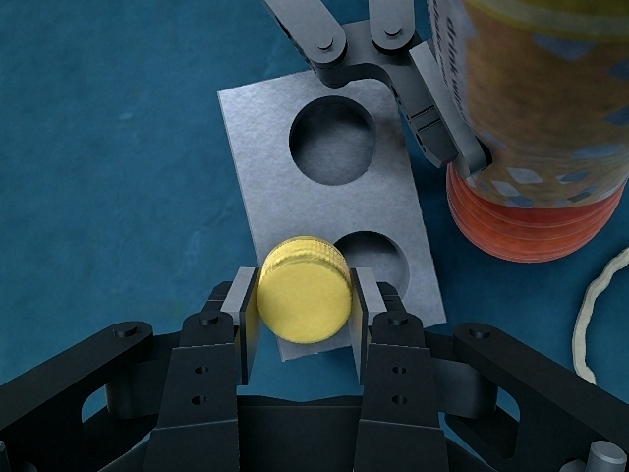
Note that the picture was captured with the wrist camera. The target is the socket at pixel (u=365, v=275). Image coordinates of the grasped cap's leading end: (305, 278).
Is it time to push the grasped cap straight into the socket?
No. Swing the grasped cap's back end 15.2° toward the top of the picture, pivoting on its leading end. Shift the grasped cap 22 mm to the right. Then slide it straight in.
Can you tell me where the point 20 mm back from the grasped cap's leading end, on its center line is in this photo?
(305, 302)
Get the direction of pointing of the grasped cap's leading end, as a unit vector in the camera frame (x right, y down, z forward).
[-0.01, -0.29, 0.96]
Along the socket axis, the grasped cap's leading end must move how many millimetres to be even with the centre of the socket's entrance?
Unclear when looking along the axis: about 0 to 16 mm. A look from the side would help.
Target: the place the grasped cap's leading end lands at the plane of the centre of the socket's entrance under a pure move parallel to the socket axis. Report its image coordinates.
(305, 274)
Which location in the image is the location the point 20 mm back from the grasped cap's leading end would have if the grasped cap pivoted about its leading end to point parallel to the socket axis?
(304, 285)
